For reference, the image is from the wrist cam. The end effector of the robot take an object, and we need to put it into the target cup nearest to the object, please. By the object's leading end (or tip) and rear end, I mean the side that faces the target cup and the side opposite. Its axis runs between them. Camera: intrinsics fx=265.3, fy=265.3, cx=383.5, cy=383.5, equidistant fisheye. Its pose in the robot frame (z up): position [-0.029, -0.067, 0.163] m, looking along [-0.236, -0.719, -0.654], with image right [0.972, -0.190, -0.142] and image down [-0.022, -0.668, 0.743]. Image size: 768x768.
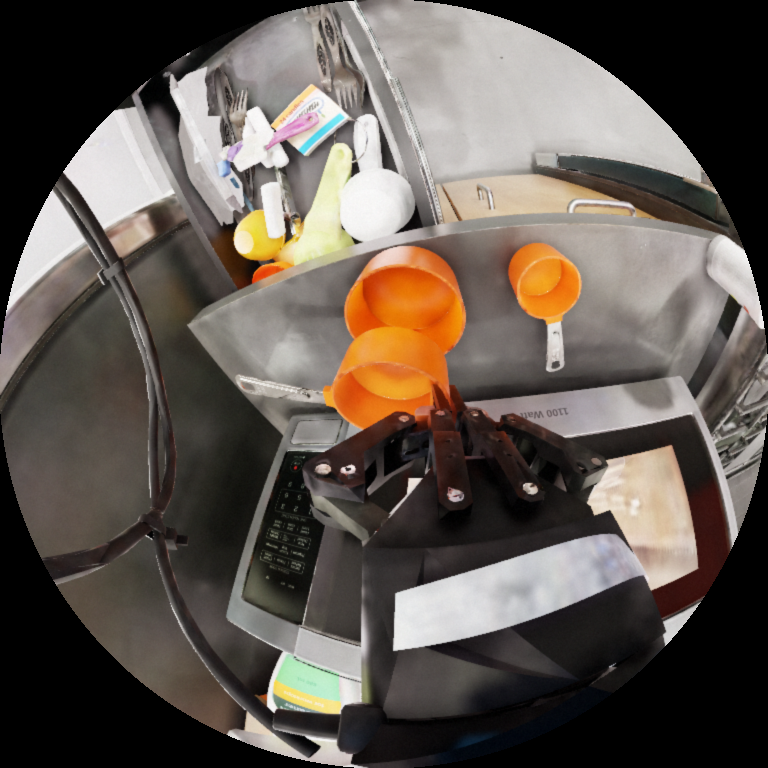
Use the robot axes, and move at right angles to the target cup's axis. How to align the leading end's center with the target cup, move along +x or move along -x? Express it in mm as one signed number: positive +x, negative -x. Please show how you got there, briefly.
Move right ≈ 0.8 mm, along [0.96, -0.27, 0.00]
Move farther from the camera ≈ -19.2 mm, along [-0.27, -0.96, 0.00]
x: 0.8 × 0.96 + -19.2 × -0.27 = 6.0 mm
Answer: 6.0

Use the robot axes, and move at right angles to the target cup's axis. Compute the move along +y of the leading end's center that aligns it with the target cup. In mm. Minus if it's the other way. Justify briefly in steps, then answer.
Move right ≈ 0.8 mm, along [0.96, -0.27, 0.00]
Move farther from the camera ≈ -19.2 mm, along [-0.27, -0.96, 0.00]
y: 0.8 × -0.27 + -19.2 × -0.96 = 18.2 mm
Answer: 18.2

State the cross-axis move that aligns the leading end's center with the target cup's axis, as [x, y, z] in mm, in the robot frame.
[5.9, 18.3, 0.0]

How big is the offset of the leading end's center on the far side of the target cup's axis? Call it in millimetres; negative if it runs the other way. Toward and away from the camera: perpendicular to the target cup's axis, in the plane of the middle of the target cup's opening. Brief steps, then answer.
Leading end at (395, 366), target cup at (404, 321)
Gap along the axis ≈ 28.2 mm
Pushed straight in, it lands at (399, 341)
Its miss has a component of 20.4 px farther from the camera
Scale that way ≈ 1.06 px/mm
Offset = 20.4 / 1.06 = 19.2 mm
Answer: 19.2

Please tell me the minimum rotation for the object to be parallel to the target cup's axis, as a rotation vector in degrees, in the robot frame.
[0, 0, 0]

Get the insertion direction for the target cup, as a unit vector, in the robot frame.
[0.00, 0.00, -1.00]
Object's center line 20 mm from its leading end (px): (392, 388)
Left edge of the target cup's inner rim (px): (346, 313)
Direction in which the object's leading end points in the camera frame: [0.14, -0.74, 0.66]
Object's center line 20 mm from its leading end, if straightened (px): (392, 388)
